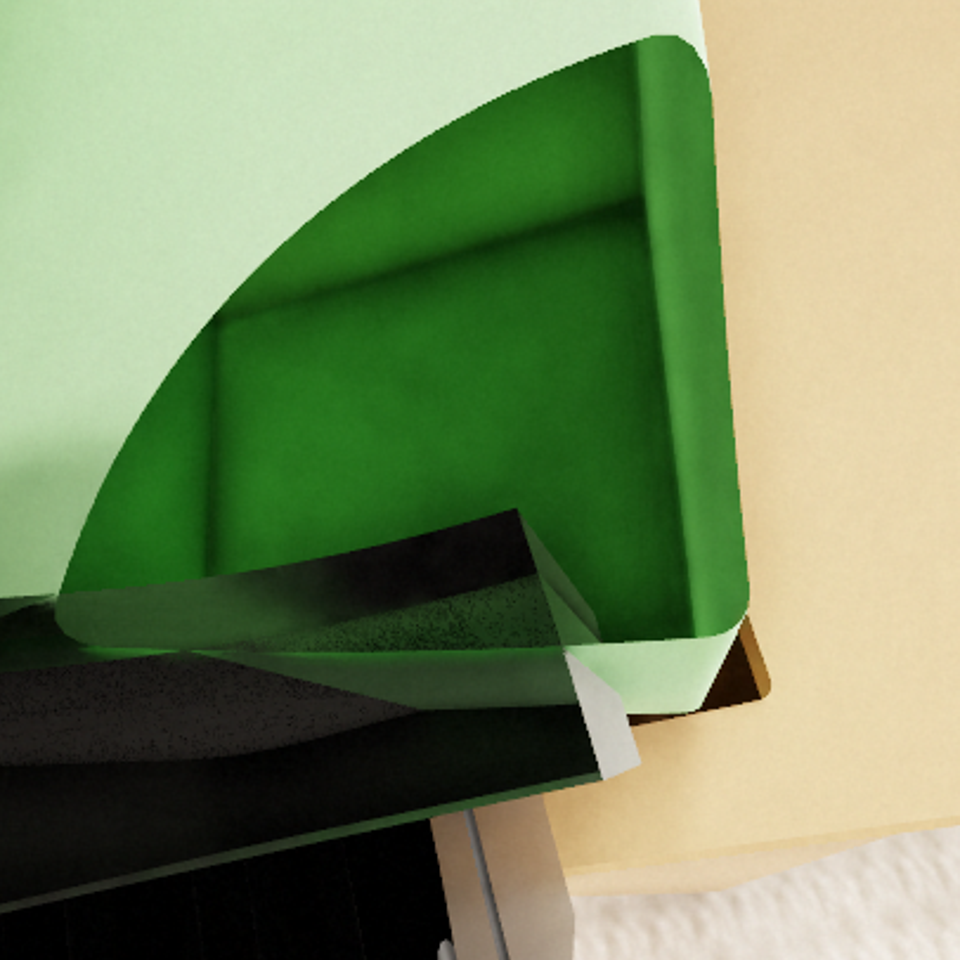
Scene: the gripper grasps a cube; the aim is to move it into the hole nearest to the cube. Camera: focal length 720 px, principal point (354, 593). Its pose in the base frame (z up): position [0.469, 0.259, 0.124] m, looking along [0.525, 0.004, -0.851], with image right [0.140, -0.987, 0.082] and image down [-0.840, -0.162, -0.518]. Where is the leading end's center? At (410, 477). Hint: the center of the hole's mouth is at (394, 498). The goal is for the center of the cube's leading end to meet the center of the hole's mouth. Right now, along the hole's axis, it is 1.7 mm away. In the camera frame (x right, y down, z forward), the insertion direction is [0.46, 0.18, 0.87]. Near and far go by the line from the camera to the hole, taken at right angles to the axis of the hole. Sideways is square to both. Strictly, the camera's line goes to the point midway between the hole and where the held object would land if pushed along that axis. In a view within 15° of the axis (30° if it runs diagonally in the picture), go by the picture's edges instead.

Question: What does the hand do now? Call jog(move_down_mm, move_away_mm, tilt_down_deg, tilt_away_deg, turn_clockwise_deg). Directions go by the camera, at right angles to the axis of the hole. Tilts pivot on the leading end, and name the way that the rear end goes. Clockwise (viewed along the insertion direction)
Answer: jog(2.0, 1.0, 4, 2, -11)
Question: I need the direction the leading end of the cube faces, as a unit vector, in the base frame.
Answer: [0.35, -0.42, -0.83]
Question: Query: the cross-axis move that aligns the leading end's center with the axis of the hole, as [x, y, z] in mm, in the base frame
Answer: [-0.7, 1.7, -1.3]
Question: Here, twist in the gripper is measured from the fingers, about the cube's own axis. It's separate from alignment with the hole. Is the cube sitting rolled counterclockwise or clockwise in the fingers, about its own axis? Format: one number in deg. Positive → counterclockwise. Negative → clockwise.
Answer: -12.0
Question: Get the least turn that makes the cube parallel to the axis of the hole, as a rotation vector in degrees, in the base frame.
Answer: [-4, -2, -1]
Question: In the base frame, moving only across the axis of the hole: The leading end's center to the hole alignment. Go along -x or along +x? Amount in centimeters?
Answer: -x, 0.07 cm
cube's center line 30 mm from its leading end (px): (150, 200)
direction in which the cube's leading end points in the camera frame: [0.40, 0.20, 0.89]
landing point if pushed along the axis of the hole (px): (419, 484)
